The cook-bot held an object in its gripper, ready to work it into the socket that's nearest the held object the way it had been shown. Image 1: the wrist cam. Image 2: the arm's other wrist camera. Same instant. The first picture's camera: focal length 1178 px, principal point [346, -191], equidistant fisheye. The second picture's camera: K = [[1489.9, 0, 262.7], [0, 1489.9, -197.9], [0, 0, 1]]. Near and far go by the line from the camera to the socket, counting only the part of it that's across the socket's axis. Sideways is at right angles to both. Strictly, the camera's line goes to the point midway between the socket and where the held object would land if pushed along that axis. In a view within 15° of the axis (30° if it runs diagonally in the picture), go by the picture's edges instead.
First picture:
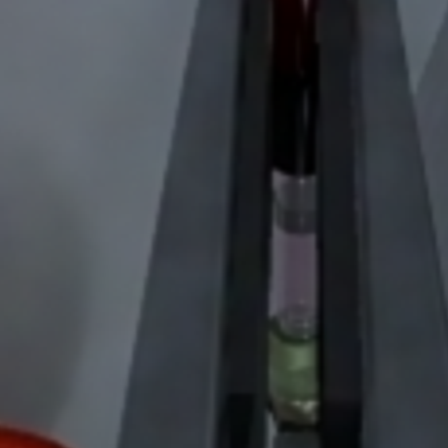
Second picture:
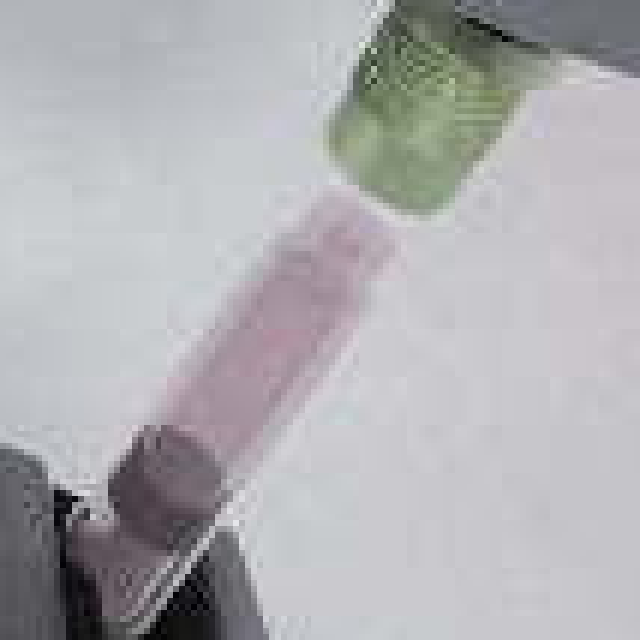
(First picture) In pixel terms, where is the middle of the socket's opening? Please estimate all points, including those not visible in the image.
[296, 324]
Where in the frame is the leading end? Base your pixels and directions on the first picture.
[300, 322]
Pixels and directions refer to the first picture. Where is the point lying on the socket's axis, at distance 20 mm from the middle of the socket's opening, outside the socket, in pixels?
[281, 217]
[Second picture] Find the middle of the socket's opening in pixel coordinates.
[384, 169]
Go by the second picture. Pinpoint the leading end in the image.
[356, 225]
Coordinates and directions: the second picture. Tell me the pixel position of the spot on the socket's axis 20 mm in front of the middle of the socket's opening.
[233, 419]
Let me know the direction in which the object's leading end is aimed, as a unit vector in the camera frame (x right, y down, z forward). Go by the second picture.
[0.52, -0.82, -0.24]
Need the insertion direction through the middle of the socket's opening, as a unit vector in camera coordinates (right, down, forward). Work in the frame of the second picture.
[0.45, -0.85, -0.28]
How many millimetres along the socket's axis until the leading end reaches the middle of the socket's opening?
2.8 mm
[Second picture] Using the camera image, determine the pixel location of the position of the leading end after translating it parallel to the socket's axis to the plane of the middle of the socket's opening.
[379, 187]
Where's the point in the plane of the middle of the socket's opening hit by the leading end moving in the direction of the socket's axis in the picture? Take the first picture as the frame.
[302, 336]
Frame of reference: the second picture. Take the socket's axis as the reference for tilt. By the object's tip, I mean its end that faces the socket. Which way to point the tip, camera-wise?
Toward the camera.
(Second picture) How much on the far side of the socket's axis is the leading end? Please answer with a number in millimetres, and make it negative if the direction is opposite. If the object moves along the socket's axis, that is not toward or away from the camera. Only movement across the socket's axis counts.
-2.3
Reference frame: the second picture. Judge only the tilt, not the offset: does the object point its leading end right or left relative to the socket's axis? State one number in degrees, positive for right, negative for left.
+4
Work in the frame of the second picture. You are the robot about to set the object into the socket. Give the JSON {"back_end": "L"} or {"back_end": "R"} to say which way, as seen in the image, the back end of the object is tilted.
{"back_end": "L"}
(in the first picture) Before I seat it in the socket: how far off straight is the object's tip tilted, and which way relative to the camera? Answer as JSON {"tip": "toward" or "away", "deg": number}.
{"tip": "away", "deg": 2}
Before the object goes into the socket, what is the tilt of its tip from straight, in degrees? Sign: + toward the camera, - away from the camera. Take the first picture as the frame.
-2°
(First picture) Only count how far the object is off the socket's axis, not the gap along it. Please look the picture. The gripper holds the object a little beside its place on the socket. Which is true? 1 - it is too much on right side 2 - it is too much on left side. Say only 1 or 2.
1
